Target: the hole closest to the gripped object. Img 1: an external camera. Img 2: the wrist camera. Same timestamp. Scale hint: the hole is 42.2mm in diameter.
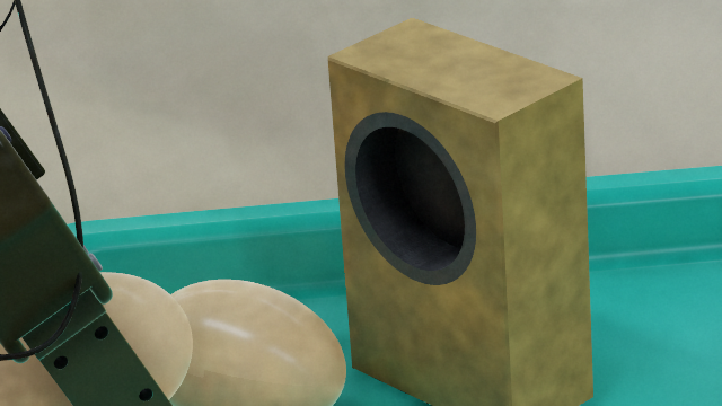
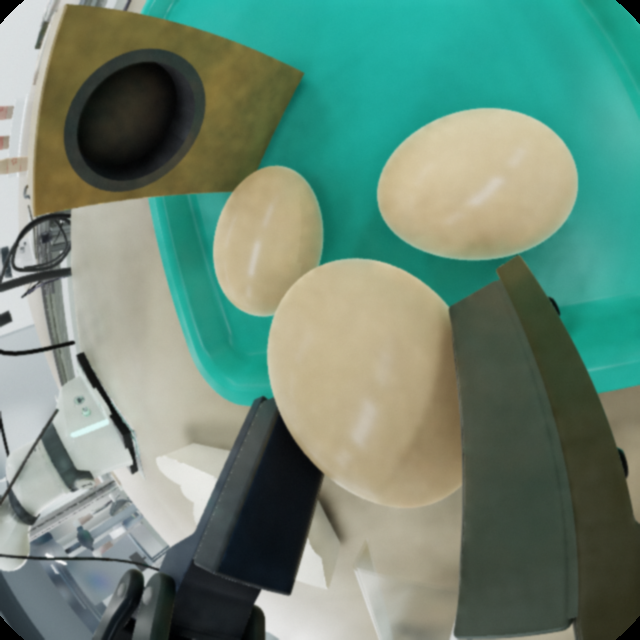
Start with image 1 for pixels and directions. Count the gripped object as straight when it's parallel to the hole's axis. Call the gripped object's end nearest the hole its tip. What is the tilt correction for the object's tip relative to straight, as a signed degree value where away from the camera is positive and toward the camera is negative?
+19°

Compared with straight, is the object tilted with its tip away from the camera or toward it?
It's tilted with its tip toward the camera.

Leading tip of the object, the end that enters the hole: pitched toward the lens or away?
Toward the lens

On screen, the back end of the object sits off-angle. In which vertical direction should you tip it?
Down

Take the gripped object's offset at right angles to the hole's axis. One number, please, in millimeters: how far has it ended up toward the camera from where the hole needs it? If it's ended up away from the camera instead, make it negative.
-8.6 mm

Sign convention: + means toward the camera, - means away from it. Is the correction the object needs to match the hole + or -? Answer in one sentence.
The correction is +.

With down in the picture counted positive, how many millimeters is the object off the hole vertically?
2.6 mm

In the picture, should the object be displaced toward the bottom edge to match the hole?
No
